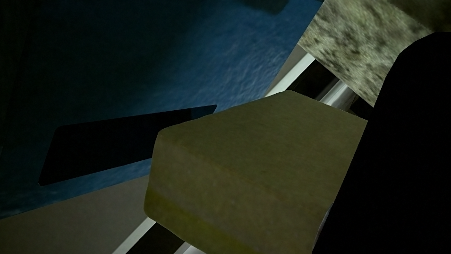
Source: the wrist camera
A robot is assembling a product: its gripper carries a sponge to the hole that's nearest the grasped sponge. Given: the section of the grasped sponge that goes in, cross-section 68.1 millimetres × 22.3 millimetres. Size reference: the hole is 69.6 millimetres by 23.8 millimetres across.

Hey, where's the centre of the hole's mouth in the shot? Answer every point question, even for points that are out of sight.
[141, 139]

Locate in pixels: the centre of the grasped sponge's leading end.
[226, 138]

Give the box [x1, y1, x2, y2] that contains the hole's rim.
[35, 103, 218, 188]

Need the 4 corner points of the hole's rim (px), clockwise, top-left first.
[56, 126], [218, 103], [193, 147], [35, 188]

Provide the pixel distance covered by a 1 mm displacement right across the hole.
2.9

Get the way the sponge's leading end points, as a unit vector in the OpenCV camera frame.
[-0.83, -0.40, 0.40]

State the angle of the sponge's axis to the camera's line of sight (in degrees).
65°

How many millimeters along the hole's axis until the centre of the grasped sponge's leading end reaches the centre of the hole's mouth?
28.2 mm

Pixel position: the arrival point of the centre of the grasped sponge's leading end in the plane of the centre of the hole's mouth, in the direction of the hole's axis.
[166, 78]

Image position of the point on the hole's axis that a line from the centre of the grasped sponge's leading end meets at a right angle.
[193, 197]

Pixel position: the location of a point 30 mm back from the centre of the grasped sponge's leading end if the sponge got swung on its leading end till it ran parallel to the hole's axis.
[303, 214]

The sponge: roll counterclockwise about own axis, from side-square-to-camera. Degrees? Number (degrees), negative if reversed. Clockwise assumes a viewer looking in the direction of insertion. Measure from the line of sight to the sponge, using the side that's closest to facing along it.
26

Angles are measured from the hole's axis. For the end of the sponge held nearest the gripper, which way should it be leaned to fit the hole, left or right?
left

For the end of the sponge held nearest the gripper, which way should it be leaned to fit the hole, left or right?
left

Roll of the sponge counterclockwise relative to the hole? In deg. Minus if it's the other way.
2

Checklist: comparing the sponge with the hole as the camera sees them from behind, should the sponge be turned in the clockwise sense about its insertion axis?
Yes

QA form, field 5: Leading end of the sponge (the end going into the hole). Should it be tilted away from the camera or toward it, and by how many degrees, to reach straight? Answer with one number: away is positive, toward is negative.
-6°

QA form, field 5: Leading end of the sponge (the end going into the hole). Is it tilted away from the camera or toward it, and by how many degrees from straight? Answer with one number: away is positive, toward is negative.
6°

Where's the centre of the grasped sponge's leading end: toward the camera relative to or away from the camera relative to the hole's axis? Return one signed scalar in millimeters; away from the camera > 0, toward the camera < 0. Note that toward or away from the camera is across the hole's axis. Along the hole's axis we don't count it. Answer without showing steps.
-17.7

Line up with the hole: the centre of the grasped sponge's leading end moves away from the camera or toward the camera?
Away
